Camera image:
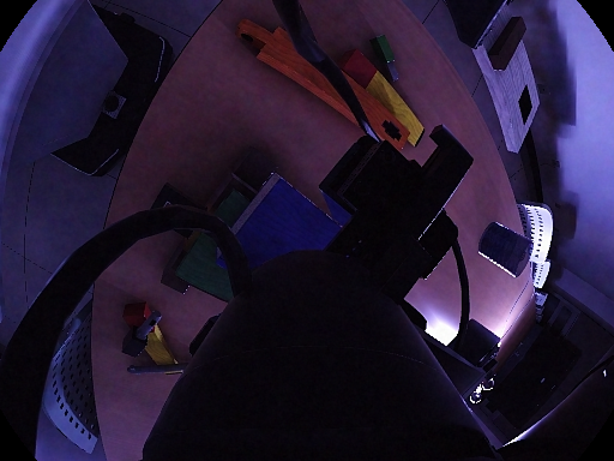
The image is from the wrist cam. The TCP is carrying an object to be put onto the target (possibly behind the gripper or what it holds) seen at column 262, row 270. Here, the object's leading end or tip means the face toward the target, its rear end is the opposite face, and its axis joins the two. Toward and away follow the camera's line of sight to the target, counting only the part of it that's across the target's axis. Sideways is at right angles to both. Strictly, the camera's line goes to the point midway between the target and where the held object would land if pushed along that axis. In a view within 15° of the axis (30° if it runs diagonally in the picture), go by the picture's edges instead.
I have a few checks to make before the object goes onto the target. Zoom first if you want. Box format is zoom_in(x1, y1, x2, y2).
zoom_in(150, 50, 510, 410)
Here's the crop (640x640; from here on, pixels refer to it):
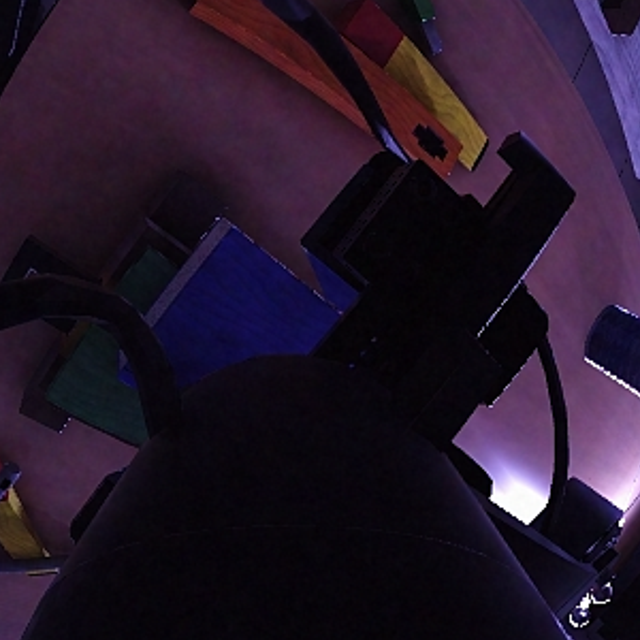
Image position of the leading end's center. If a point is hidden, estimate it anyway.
(269, 355)
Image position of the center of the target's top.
(200, 391)
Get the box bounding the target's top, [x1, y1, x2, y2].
[43, 246, 337, 488]
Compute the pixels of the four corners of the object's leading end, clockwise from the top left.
(221, 215), (391, 355), (302, 452), (116, 352)
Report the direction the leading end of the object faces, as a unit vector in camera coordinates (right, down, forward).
[-0.32, -0.41, 0.86]
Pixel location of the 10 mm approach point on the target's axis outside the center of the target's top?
(205, 404)
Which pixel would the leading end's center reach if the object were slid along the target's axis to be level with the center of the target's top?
(259, 342)
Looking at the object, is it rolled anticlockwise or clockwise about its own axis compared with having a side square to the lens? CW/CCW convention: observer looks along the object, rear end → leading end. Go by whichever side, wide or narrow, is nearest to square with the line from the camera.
Anticlockwise
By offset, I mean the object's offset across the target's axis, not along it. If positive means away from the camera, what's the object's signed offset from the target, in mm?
-8 mm
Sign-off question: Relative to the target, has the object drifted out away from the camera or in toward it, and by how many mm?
In toward the camera, 8 mm
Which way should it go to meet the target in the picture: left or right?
Left
